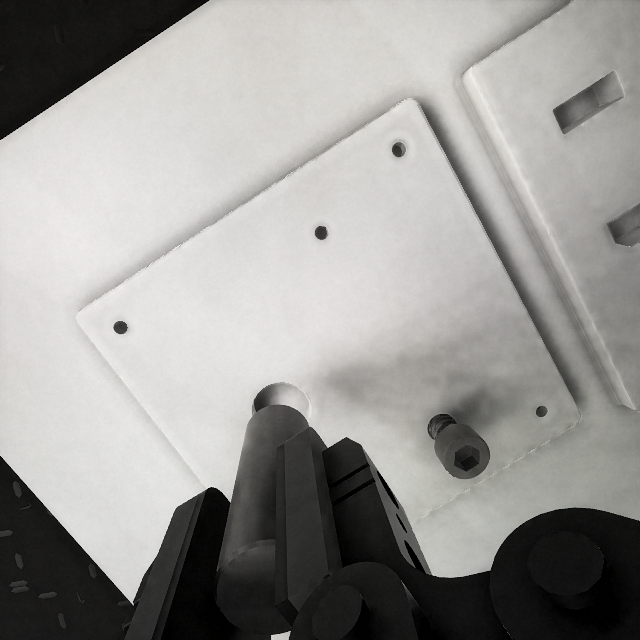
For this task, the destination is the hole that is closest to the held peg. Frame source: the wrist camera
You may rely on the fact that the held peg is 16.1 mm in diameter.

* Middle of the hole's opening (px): (281, 410)
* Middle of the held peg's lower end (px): (278, 433)
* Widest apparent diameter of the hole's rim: 58 px
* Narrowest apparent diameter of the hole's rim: 54 px
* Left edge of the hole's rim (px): (252, 410)
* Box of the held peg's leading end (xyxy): [245, 403, 310, 463]
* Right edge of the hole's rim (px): (310, 410)
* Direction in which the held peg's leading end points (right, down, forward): [-0.07, -0.21, 0.98]
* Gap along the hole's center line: 2.05 cm
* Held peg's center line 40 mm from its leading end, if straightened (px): (275, 542)
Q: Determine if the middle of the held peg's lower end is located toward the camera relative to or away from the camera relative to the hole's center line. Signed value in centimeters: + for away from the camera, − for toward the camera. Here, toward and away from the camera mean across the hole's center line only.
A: -0.23
